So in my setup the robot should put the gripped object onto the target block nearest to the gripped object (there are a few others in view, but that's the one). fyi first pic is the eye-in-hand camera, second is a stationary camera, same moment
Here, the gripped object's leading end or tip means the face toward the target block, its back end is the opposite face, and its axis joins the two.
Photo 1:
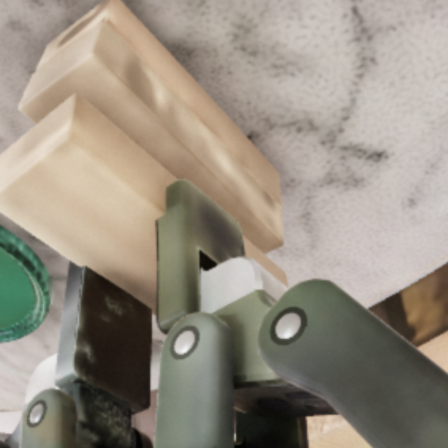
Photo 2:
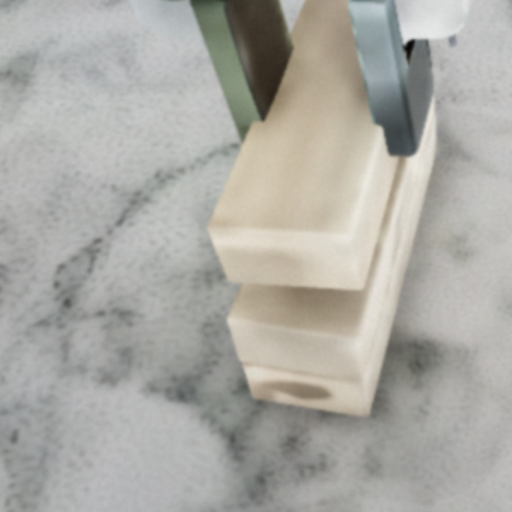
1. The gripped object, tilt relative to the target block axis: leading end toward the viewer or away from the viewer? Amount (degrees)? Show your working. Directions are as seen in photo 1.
If it were straight, the gripped object would be seen about 48° from end-on
It's seen about 45° from end-on
Its back end leans 48 - 45 = 3° toward the viewer, so its leading end points away from the viewer
So: 3 deg away
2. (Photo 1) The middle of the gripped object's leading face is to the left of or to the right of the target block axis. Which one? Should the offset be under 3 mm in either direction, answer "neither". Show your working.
Leading end at (155, 220), target block at (161, 183)
Gap along the axis ≈ 11.0 mm
Pushed straight on, it lands at (159, 187)
Its miss has a component of 0.6 px to the left
Scale that way ≈ 4.06 px/mm
Offset = 0.6 / 4.06 = 0.1 mm
So: neither
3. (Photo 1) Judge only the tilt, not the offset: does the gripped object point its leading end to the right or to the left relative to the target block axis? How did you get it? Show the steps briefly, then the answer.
Leading end at (155, 220)
10 mm back along its center line: (156, 252)
If it were straight, that would be at (151, 253)
The difference has a component of 4.6 px to the right
At about 4.48 px/mm, that's 4.6 / 4.48 = 1.0 mm
Its back end leans asin(1.0 / 10) = 6° that way, so its leading end points to the left
So: Left
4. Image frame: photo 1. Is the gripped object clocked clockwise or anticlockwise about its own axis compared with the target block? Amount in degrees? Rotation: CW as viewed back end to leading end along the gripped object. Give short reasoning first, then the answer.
Across its leading end, its midline runs from (117, 244) to (197, 194)
Matched to the target block, that would run from (116, 244) to (198, 195)
So it's rolled about 1° anticlockwise
So: 1 deg anticlockwise
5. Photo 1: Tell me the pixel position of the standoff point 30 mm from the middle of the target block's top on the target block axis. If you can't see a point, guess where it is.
(148, 281)
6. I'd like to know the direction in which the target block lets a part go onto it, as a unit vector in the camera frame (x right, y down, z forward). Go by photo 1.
[0.07, -0.67, 0.74]
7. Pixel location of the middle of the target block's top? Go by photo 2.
(341, 178)
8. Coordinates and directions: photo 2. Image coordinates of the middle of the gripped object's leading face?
(343, 138)
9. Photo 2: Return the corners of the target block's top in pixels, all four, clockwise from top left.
(328, 51), (435, 64), (358, 343), (222, 321)
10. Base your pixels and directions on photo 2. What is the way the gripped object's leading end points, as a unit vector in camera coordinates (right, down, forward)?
[0.12, 0.72, 0.69]
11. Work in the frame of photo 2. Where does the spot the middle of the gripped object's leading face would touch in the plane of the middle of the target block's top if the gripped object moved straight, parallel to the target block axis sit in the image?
(348, 175)
